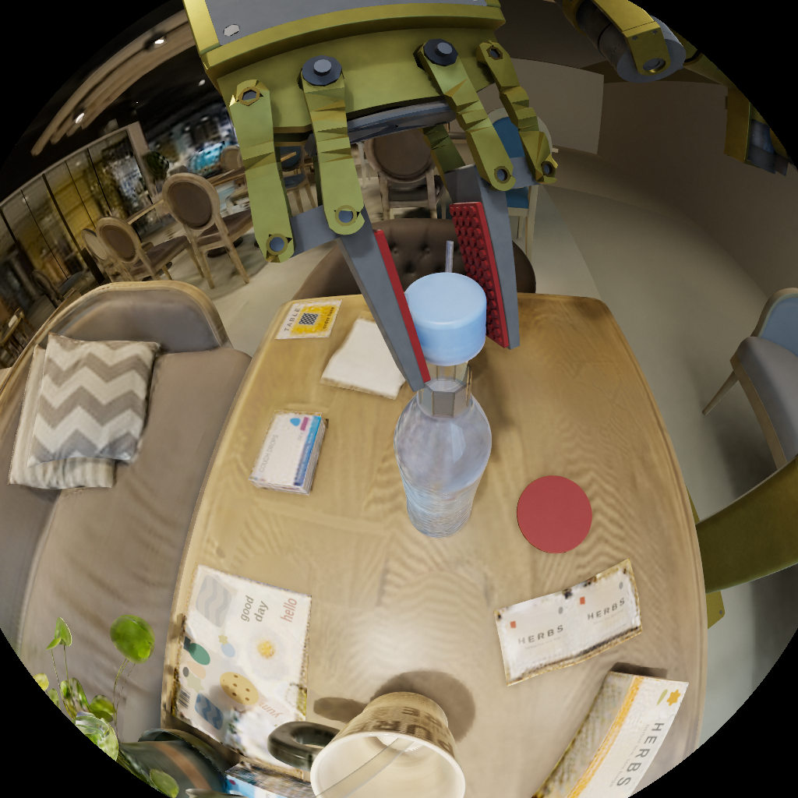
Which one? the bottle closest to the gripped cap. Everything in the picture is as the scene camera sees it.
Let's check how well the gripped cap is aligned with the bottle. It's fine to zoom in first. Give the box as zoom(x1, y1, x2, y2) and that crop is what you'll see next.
zoom(350, 250, 530, 430)
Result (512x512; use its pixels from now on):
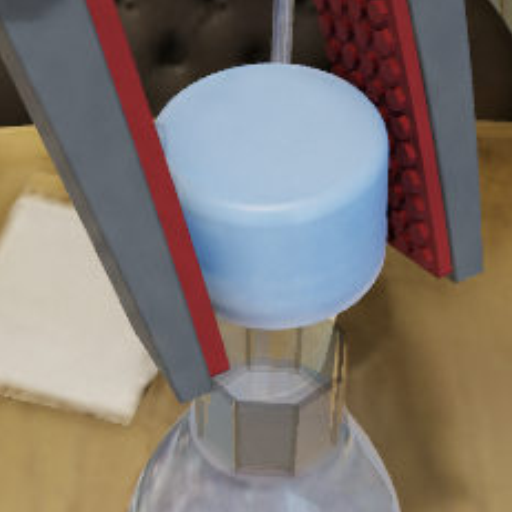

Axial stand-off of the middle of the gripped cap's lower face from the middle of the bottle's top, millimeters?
22.6 mm

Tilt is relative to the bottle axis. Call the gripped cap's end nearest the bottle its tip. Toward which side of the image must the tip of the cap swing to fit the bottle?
Left

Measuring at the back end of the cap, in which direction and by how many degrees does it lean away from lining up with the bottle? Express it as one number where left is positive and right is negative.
+3°

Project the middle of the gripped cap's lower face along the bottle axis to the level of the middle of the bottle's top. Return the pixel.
(273, 349)

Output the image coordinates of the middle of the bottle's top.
(270, 349)

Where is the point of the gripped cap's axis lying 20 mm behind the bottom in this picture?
(267, 142)

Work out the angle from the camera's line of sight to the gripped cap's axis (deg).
42°

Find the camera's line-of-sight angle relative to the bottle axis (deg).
42°

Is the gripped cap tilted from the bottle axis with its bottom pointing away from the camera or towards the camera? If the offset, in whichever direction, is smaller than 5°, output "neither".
Away

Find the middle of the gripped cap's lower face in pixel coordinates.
(275, 245)
